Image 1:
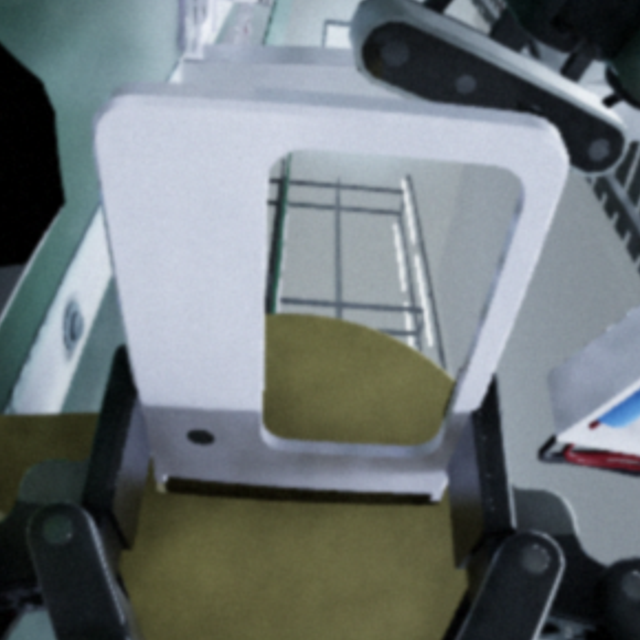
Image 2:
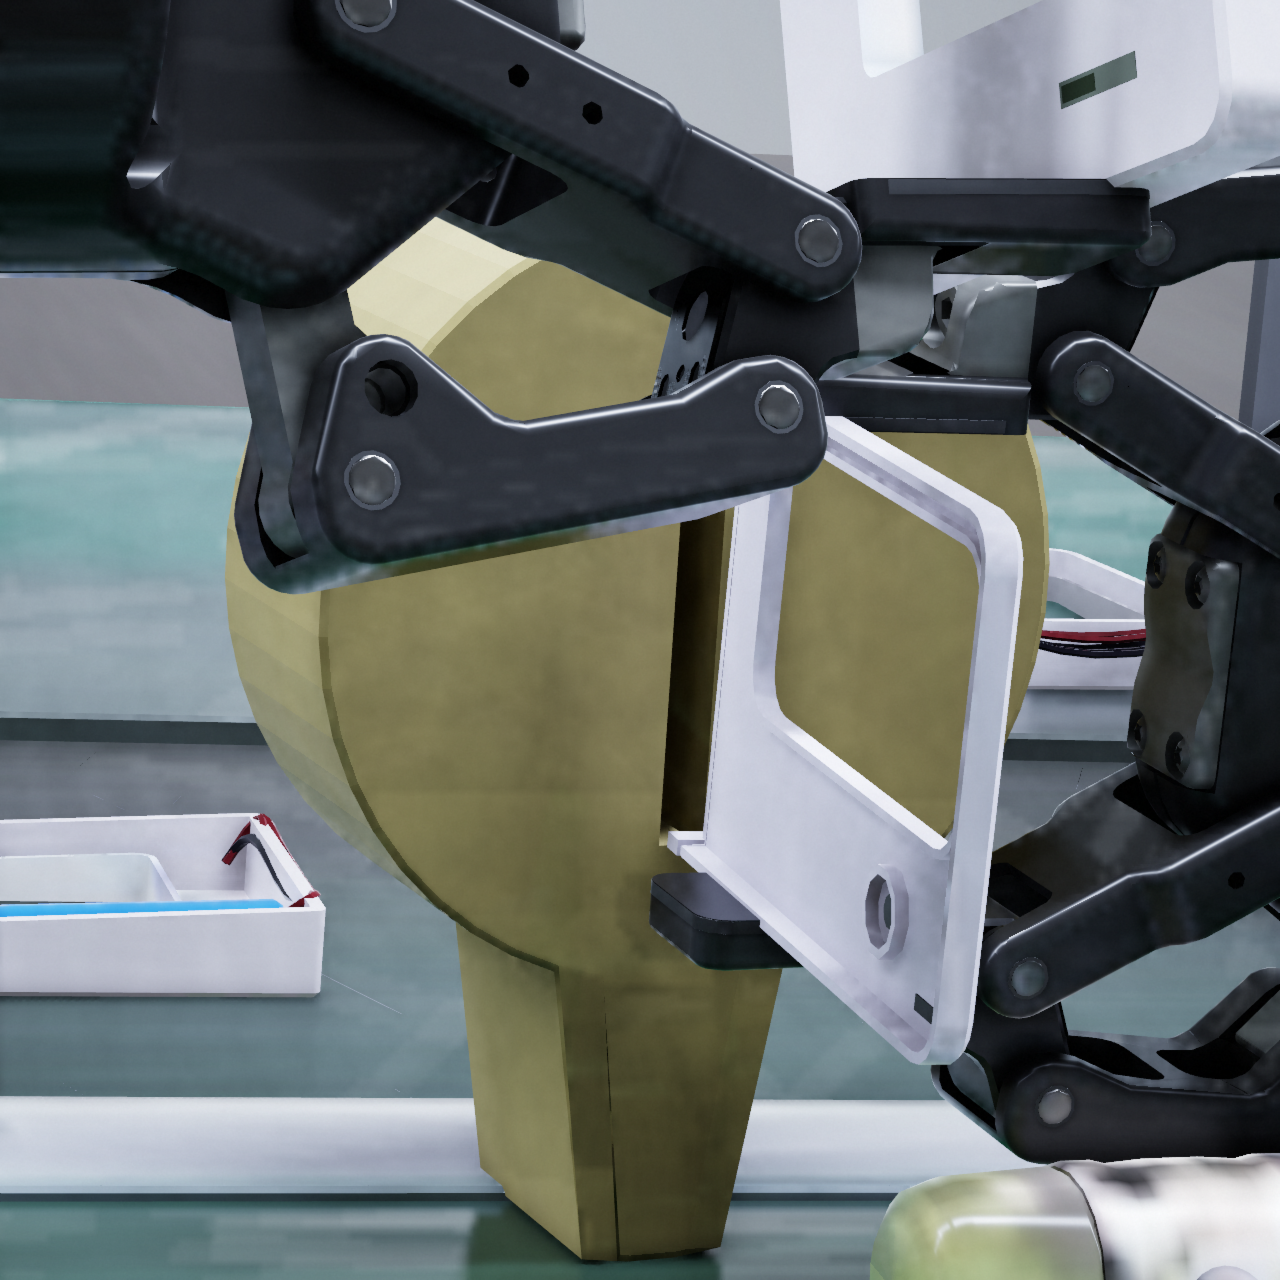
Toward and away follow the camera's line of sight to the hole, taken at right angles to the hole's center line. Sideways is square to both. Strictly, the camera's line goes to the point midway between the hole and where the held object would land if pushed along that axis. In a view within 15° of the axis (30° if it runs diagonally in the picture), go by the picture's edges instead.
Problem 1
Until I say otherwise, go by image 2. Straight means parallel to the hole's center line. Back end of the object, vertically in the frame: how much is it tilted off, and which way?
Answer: 3°, down
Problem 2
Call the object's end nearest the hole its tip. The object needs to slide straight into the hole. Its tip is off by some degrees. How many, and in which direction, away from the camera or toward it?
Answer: 5 degrees, away from the camera.
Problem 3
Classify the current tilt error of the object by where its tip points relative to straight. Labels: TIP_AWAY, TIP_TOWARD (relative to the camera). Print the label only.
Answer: TIP_AWAY
